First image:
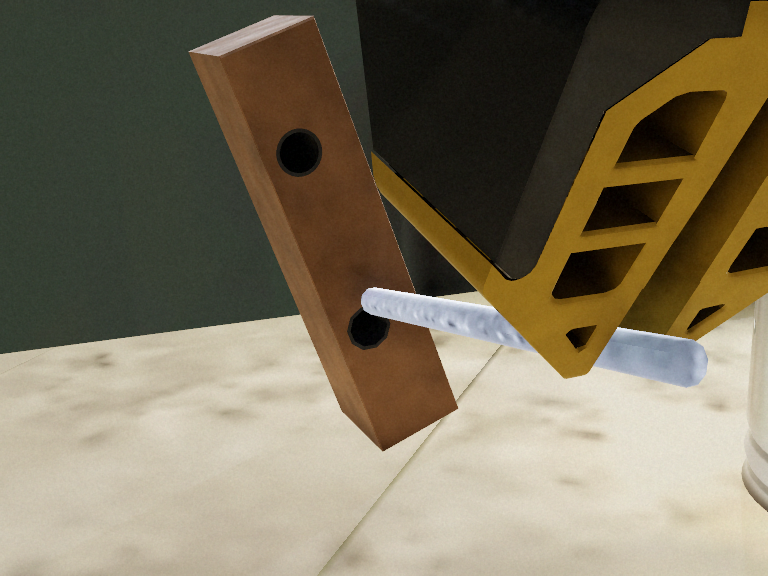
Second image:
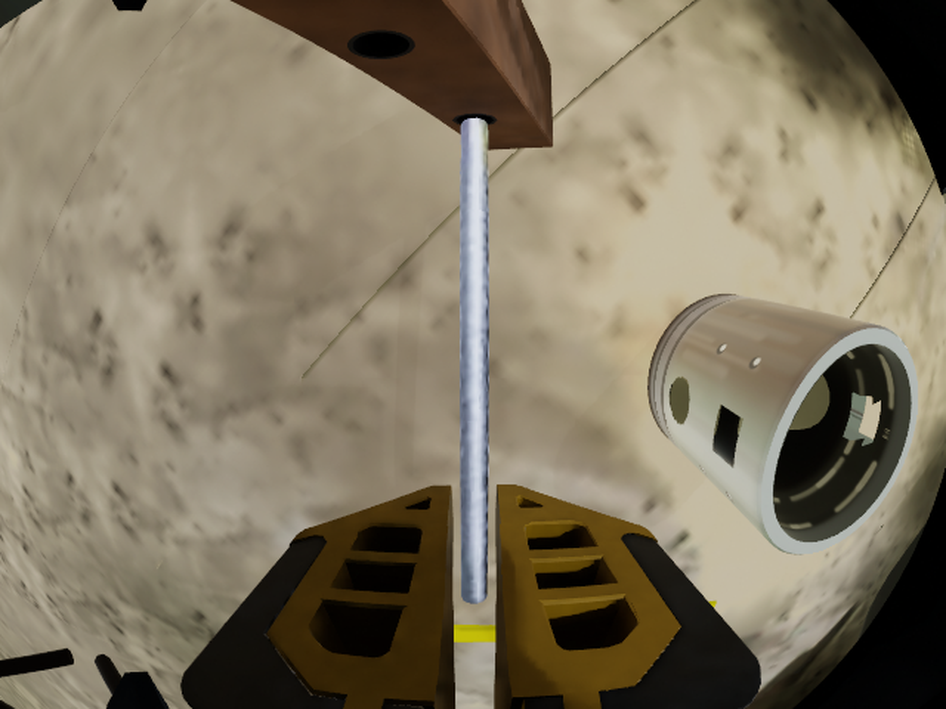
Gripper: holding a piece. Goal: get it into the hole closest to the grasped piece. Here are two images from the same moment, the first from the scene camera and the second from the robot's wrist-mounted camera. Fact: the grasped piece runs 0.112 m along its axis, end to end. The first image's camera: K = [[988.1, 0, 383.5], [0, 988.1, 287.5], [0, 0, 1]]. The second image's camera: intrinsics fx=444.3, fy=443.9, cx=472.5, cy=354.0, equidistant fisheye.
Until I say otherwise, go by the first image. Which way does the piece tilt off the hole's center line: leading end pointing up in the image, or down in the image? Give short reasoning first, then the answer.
Leading end at (372, 300)
50 mm back along its center line: (471, 320)
If it were straight, that would be at (474, 369)
The difference has a component of 47.6 px up in the image
At about 5.05 px/mm, that's 47.6 / 5.05 = 9.4 mm
Its rear end leans asin(9.4 / 50) = 11° that way, so its leading end points down in the image
Final answer: Down
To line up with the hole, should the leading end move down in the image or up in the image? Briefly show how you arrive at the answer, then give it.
Leading end at (372, 300), hole at (368, 327)
Gap along the axis ≈ 3.1 mm
Pushed straight in, it lands at (367, 297)
Its miss has a component of 30.5 px up in the image
Scale that way ≈ 4.03 px/mm
Offset = 30.5 / 4.03 = 7.6 mm
Final answer: Down
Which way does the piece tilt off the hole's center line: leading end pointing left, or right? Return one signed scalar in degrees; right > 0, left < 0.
0
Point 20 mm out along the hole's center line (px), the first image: (403, 353)
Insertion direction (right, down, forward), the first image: [-0.40, -0.25, 0.88]
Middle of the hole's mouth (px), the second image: (474, 120)
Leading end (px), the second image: (474, 123)
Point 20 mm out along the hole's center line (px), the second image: (475, 197)
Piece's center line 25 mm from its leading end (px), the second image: (474, 224)
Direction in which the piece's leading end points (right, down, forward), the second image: [0.00, -1.00, -0.03]
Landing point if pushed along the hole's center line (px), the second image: (474, 110)
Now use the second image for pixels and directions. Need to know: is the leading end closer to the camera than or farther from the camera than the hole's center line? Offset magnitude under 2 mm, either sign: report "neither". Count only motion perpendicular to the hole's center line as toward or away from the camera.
Closer
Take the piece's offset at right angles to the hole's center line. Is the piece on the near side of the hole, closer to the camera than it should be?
Yes
